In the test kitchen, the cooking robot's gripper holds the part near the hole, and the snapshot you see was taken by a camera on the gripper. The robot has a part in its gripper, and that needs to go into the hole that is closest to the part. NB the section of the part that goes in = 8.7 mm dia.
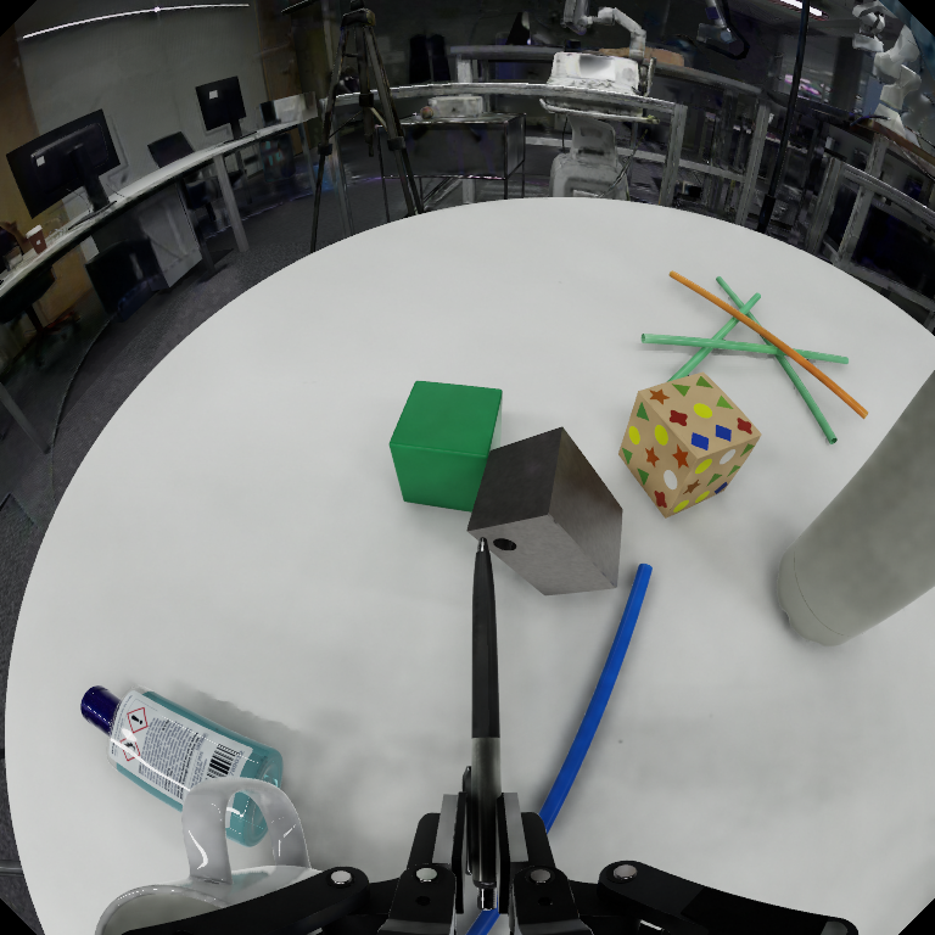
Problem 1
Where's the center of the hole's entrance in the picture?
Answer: [504, 544]
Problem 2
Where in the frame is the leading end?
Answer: [482, 538]
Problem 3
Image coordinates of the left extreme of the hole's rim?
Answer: [493, 541]
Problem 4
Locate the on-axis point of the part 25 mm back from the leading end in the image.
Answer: [483, 596]
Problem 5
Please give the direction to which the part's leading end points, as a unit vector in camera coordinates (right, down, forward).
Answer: [0.00, -0.75, 0.66]
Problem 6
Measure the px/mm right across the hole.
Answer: 2.4
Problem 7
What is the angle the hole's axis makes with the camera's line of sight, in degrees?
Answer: 62
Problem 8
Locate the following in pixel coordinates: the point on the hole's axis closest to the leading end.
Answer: [503, 551]
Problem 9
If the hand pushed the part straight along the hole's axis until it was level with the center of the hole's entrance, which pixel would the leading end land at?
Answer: [484, 531]
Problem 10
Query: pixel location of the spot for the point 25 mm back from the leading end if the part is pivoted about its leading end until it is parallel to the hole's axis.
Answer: [466, 596]
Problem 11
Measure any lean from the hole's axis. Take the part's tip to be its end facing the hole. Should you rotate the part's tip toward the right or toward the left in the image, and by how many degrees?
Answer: Toward the right, 14°
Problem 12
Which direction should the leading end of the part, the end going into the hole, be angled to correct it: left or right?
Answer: right
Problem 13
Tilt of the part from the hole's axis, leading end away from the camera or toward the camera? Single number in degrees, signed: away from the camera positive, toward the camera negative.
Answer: 5
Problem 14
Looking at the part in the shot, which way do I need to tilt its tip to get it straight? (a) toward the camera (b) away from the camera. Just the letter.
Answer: a
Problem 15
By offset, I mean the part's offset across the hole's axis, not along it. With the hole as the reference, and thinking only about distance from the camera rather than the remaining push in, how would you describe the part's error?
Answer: Closer to the camera than the target
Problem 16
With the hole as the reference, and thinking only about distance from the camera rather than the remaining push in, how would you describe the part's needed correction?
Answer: Further from the camera
